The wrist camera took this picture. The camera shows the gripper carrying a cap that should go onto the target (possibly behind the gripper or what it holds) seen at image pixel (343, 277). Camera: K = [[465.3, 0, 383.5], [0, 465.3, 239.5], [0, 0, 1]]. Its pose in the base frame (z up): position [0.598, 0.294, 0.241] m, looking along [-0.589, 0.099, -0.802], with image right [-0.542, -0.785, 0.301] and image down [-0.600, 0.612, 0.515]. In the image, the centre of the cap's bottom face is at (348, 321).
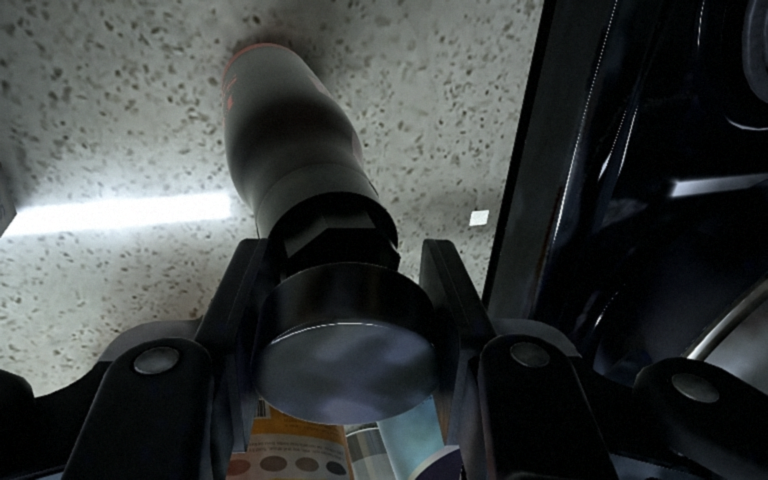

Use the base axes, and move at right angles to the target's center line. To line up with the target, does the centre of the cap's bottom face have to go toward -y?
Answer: Yes
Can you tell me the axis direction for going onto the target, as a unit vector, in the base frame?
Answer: [0.00, 0.00, -1.00]
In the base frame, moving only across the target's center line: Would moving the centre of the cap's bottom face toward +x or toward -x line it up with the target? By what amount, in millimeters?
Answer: -x, 3.9 mm
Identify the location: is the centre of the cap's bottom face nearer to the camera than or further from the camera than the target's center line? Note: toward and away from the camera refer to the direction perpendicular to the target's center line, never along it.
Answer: Nearer
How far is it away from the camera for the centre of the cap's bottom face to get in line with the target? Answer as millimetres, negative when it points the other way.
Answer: 3.3
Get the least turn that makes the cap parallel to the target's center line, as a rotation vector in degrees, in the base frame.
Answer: [17, -1, 0]
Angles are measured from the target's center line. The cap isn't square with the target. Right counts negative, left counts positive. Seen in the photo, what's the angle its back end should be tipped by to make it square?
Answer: -16°
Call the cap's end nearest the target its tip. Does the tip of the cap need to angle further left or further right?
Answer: Further left
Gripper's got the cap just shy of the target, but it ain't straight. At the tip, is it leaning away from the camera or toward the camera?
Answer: Toward
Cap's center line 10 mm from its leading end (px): (348, 368)
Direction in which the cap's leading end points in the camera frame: [-0.06, -0.66, 0.75]
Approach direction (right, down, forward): [-0.30, -0.52, 0.80]
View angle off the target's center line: 39°
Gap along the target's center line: 17.1 mm
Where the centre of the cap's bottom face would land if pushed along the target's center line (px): (329, 270)
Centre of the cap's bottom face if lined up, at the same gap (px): (363, 328)
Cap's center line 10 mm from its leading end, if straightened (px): (362, 360)
